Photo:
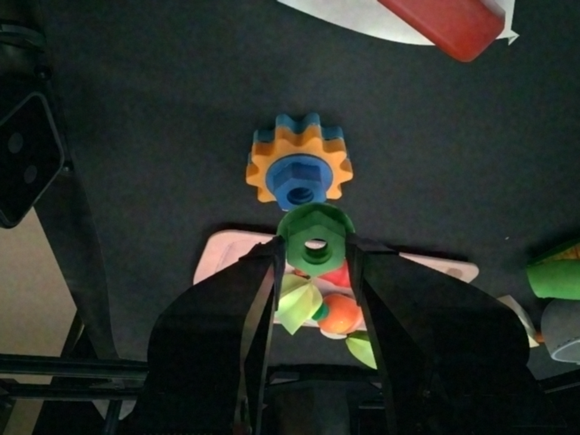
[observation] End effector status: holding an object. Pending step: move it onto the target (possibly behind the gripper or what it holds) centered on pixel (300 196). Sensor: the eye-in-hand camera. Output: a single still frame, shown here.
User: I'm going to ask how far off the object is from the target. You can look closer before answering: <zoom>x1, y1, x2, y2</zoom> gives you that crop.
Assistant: <zoom>210, 130, 380, 300</zoom>
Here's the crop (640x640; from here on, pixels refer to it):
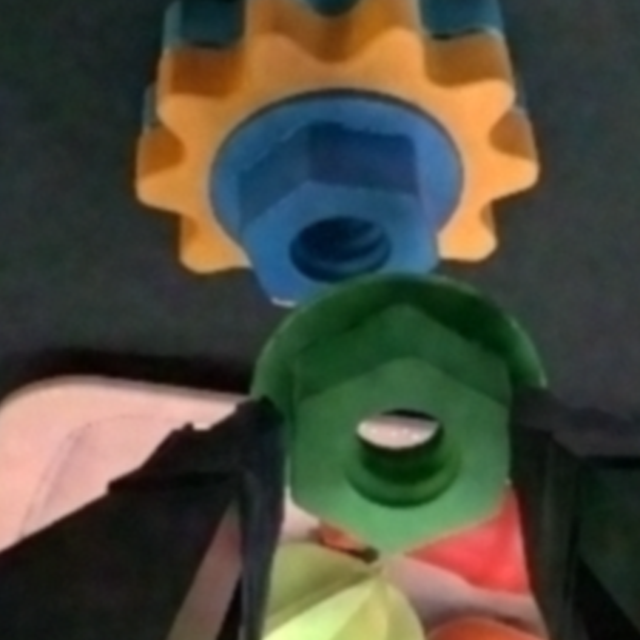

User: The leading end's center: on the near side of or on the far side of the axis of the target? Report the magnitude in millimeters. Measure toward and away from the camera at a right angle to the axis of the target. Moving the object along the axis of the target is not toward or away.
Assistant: near side, 0.3 mm

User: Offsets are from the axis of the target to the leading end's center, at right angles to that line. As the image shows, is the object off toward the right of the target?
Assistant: Yes

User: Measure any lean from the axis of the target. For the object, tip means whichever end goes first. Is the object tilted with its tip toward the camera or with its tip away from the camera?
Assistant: It's tilted 23° with its tip away from the camera.
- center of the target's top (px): (340, 252)
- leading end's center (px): (397, 399)
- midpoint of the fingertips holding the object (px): (390, 412)
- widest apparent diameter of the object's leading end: 293 px
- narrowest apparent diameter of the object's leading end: 247 px
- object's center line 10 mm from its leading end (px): (400, 447)
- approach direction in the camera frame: [-0.03, -0.79, 0.61]
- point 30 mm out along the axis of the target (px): (352, 448)
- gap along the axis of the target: 23.9 mm
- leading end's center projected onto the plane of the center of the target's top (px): (383, 247)
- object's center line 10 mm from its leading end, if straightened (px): (403, 472)
